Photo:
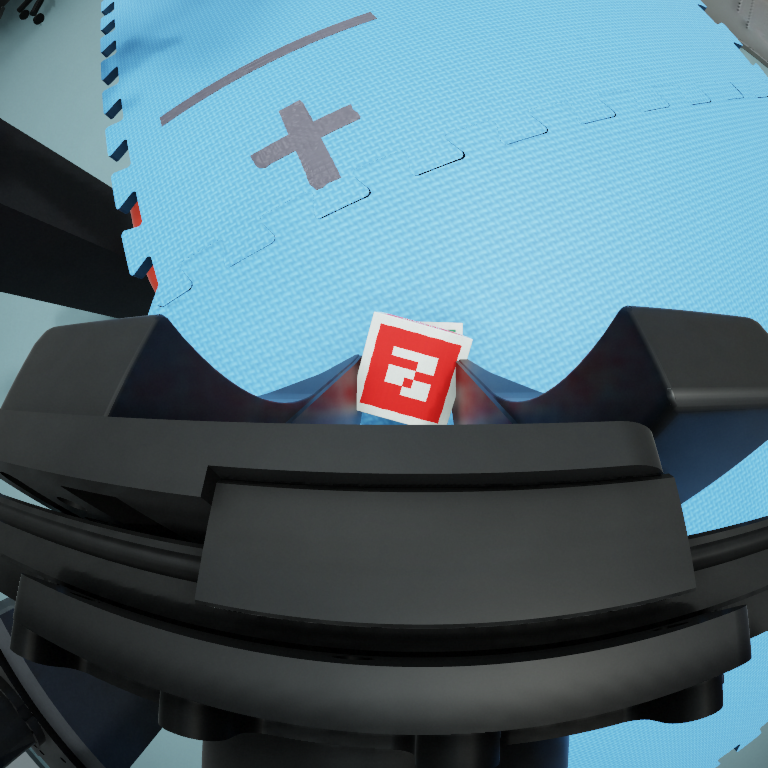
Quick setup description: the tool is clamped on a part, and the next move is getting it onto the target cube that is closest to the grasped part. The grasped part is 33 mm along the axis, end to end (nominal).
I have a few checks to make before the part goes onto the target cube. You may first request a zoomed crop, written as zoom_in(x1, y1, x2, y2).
zoom_in(300, 220, 500, 420)
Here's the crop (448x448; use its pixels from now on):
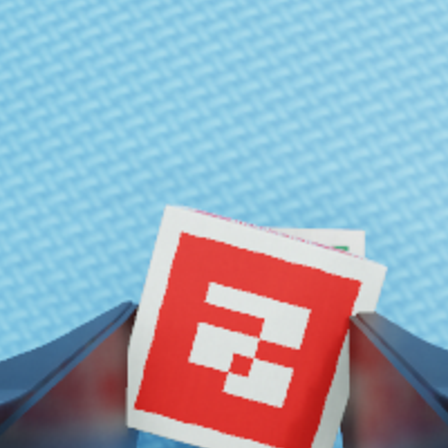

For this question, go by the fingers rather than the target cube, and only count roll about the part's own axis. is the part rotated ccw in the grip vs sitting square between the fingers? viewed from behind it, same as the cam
no

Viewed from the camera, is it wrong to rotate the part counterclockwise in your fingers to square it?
No

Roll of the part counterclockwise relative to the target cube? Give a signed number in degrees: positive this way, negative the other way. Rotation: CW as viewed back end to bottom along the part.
-14

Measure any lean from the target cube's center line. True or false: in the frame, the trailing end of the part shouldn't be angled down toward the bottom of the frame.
True

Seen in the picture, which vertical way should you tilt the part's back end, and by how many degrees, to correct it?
Up, 11°

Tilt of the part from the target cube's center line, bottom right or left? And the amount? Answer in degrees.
1° left

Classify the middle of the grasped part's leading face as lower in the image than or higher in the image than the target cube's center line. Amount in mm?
0.7 mm lower

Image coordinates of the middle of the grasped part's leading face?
(245, 317)

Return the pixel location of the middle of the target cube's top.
(275, 315)

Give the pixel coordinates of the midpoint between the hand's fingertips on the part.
(233, 320)

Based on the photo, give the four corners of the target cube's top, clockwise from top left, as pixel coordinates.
(188, 224), (365, 229), (362, 407), (182, 402)

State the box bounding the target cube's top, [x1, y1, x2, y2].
[182, 224, 365, 407]

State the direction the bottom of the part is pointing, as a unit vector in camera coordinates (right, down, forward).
[0.06, -0.18, 0.98]

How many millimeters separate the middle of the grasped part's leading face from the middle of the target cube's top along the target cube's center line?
Unclear when looking along the axis: about 0 to 10 mm. A look from the side would help.

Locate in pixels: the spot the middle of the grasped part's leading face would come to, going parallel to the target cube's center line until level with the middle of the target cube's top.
(246, 319)
